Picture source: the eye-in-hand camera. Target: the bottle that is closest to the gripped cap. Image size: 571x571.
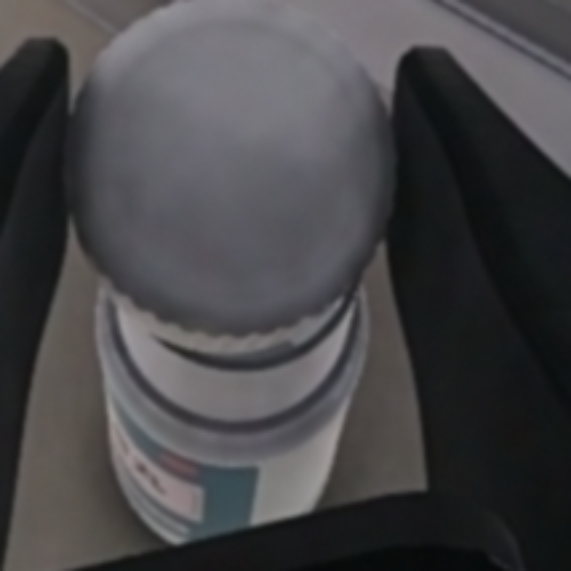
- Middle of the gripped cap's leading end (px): [223, 187]
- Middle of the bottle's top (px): [238, 237]
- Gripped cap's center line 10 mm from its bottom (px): [227, 167]
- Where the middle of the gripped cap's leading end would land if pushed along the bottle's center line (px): [221, 215]

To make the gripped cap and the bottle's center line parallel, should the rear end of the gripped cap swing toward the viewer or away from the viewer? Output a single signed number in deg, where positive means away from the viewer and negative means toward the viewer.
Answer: 15.0

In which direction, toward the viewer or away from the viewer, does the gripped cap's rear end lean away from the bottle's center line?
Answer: Toward

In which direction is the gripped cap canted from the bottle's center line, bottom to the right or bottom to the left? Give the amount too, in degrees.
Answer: 2.0° left

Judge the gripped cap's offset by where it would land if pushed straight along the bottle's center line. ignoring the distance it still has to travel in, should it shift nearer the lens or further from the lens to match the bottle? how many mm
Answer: nearer the lens, 3 mm

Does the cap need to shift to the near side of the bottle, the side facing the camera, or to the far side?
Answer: near

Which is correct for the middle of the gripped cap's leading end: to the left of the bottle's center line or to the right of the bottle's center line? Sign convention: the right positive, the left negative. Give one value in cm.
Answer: -0.2

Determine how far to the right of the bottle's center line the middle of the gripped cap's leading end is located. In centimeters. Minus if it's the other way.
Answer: -0.2
